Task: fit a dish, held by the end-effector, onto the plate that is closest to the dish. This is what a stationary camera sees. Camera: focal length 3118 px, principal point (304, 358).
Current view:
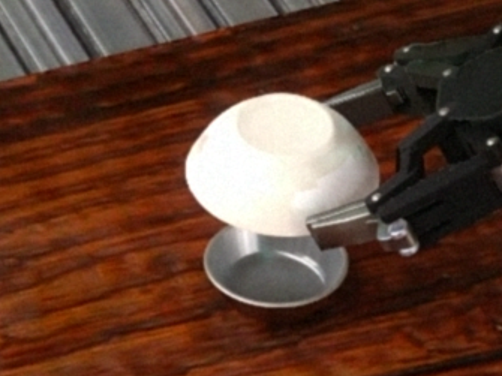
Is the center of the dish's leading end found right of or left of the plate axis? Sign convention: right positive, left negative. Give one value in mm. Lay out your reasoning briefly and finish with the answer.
Leading end at (282, 173), plate at (276, 259)
Gap along the axis ≈ 52.9 mm
Pushed straight on, it lands at (279, 253)
Its miss has a component of 3.3 px right
Scale that way ≈ 1.9 px/mm
Offset = 3.3 / 1.9 = 1.7 mm
Answer: 1.7

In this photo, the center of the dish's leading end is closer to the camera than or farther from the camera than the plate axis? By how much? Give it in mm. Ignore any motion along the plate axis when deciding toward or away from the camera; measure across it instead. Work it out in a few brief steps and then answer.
Leading end at (282, 173), plate at (276, 259)
Gap along the axis ≈ 52.9 mm
Pushed straight on, it lands at (279, 253)
Its miss has a component of 6.3 px farther from the camera
Scale that way ≈ 1.2 px/mm
Offset = 6.3 / 1.2 = 5.2 mm
Answer: 5.2 mm farther

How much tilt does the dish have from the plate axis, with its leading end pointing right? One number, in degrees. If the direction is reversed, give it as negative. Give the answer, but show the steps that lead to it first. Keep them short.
Leading end at (282, 173)
30 mm back along its center line: (283, 128)
If it were straight, that would be at (284, 126)
The difference has a component of 0.3 px left
At about 1.96 px/mm, that's 0.3 / 1.96 = 0.2 mm
Its top leans asin(0.2 / 30) = 0° that way
Answer: 0

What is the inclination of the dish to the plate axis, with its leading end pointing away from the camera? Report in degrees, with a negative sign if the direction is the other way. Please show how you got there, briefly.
If it were straight, the dish would be seen about 52° from end-on
It's seen about 50° from end-on
Its top leans 52 - 50 = 2° closer to the camera, so its leading end points farther from the camera
Answer: 2

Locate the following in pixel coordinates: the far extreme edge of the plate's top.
(277, 213)

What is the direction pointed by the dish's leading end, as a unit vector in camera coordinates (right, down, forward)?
[-0.03, 0.72, 0.69]

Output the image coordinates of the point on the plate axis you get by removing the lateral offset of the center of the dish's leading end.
(279, 179)
